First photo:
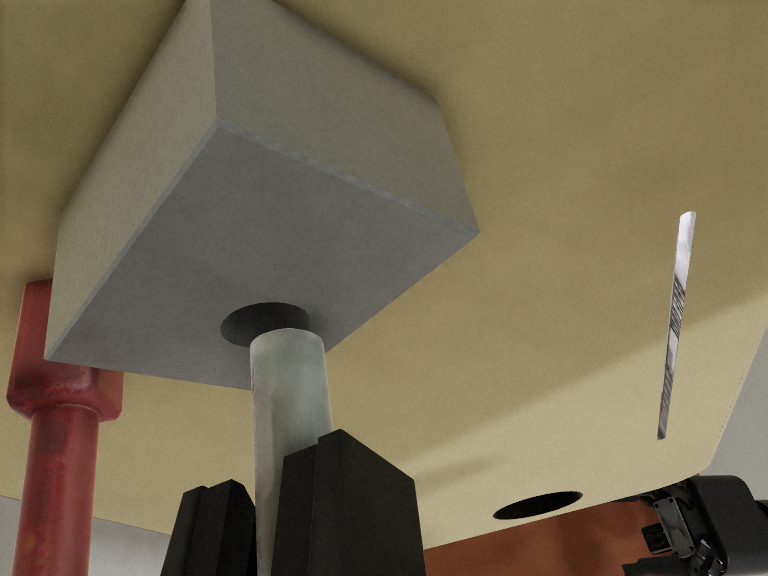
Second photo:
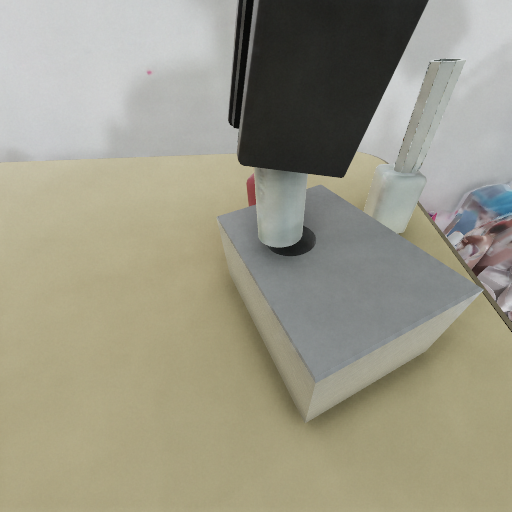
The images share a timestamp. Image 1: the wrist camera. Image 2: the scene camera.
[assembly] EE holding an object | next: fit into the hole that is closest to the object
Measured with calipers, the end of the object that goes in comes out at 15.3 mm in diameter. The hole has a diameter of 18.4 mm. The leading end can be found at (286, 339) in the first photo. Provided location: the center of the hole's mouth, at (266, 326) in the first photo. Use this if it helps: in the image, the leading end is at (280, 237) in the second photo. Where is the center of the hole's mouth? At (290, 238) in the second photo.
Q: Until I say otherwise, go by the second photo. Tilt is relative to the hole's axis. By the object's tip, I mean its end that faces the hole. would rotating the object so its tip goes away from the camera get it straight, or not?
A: yes
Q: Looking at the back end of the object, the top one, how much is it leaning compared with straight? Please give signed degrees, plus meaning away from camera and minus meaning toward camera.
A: +2.6°
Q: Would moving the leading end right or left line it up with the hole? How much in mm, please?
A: right, 3.5 mm
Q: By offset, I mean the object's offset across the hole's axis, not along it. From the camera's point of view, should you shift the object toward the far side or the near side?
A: The far side
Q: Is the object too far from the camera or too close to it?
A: Too close to the camera, by 2.6 mm.
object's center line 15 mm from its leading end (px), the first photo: (290, 407)
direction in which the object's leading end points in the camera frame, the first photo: [-0.13, -0.84, 0.53]
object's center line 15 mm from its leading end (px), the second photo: (280, 197)
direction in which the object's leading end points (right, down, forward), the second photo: [0.07, 0.76, 0.65]
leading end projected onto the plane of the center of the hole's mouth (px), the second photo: (280, 243)
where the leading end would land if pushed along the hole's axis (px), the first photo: (285, 329)
